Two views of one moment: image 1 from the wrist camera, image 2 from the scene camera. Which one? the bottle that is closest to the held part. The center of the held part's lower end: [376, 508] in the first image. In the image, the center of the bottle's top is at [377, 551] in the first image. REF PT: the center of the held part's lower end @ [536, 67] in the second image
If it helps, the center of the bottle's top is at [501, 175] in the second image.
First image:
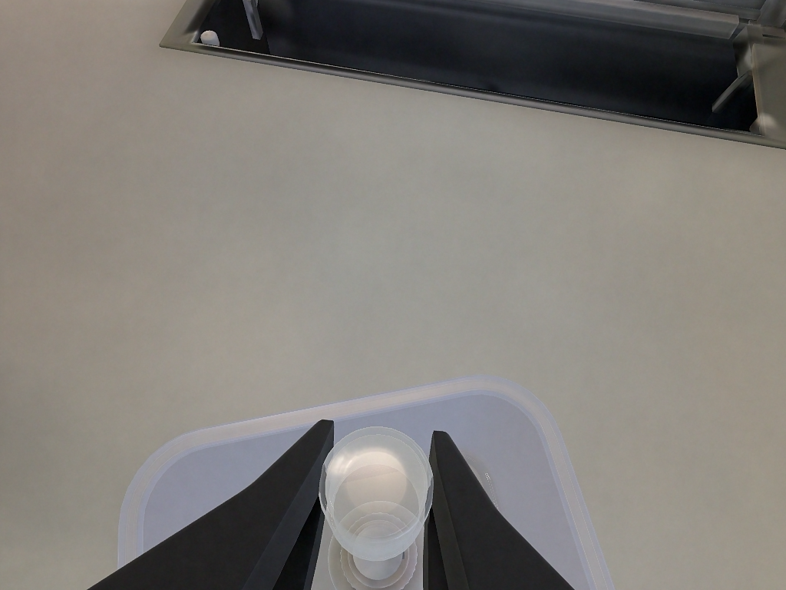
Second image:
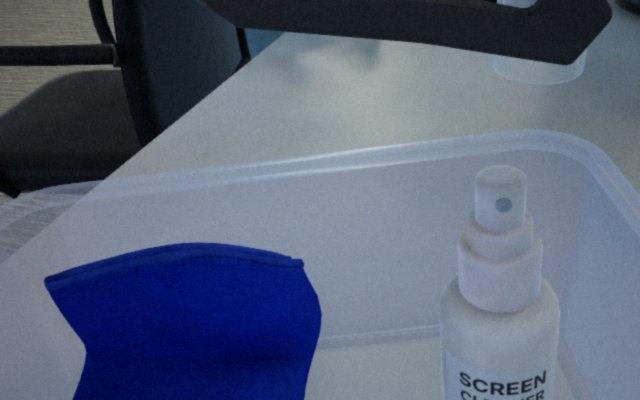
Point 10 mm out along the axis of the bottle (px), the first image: [377, 550]
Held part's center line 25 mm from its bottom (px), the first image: [376, 483]
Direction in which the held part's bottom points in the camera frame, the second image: [0.06, 0.83, 0.56]
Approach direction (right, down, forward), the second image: [0.12, 0.84, 0.53]
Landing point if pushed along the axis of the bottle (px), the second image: [531, 175]
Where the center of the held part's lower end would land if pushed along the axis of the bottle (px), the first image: [378, 519]
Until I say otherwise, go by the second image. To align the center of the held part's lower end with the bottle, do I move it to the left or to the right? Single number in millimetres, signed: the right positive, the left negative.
-7.8
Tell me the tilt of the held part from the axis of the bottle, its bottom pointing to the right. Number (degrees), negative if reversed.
-4
